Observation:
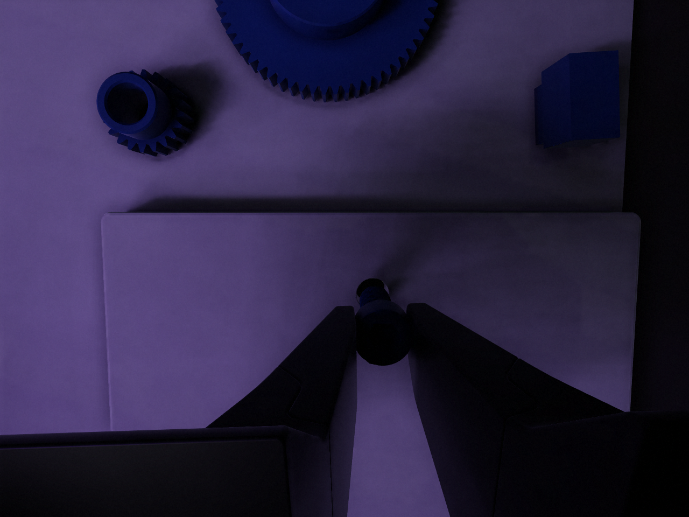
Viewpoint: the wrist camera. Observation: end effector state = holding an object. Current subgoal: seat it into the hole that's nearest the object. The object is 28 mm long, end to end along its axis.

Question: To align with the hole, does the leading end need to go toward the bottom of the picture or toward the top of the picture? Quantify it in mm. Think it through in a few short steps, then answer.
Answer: Leading end at (374, 299), hole at (372, 294)
Gap along the axis ≈ 5.3 mm
Pushed straight in, it lands at (372, 296)
Its miss has a component of 2.0 px toward the bottom of the picture
Scale that way ≈ 3.54 px/mm
Offset = 2.0 / 3.54 = 0.6 mm
Final answer: Up, 0.6 mm
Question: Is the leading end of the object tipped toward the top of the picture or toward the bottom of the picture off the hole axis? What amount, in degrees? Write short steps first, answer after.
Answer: Leading end at (374, 299)
20 mm back along its center line: (380, 323)
If it were straight, that would be at (381, 315)
The difference has a component of 8.4 px toward the bottom of the picture
At about 4.32 px/mm, that's 8.4 / 4.32 = 1.9 mm
Its back end leans asin(1.9 / 20) = 5° that way, so its leading end points toward the top of the picture
Final answer: Up, 5 degrees
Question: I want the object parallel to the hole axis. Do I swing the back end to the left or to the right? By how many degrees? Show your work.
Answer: Leading end at (374, 299)
20 mm back along its center line: (380, 323)
If it were straight, that would be at (381, 315)
The difference has a component of 0.8 px to the left
At about 4.38 px/mm, that's 0.8 / 4.38 = 0.2 mm
Its back end leans asin(0.2 / 20) = 1° that way, so its leading end points to the right
Final answer: Right, 1 degree
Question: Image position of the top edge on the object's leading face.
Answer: (374, 284)
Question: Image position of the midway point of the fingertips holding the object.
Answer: (375, 326)
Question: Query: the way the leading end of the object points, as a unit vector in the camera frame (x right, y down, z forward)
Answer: [-0.01, -0.19, 0.98]
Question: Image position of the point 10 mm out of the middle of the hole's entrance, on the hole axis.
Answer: (375, 300)
